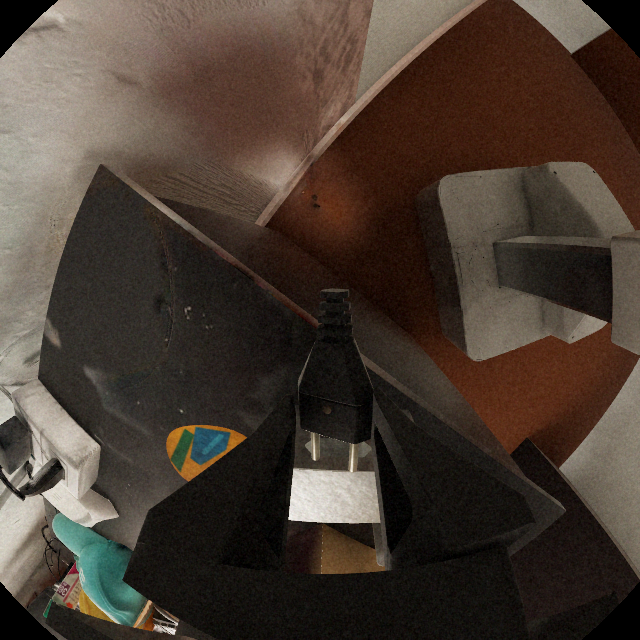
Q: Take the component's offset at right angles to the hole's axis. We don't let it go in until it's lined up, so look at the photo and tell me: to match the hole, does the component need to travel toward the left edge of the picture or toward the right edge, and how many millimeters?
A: Toward the right edge, 1.2 mm

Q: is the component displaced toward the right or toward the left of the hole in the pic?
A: toward the left

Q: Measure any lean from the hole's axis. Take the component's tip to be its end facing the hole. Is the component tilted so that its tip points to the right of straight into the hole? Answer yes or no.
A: yes

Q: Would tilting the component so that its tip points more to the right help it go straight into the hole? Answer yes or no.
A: no

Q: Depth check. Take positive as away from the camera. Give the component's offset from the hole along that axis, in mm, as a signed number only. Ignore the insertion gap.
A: -18.2

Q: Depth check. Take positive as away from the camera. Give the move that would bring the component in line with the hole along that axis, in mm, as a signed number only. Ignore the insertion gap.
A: +18.2

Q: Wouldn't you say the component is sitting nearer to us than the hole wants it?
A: Yes
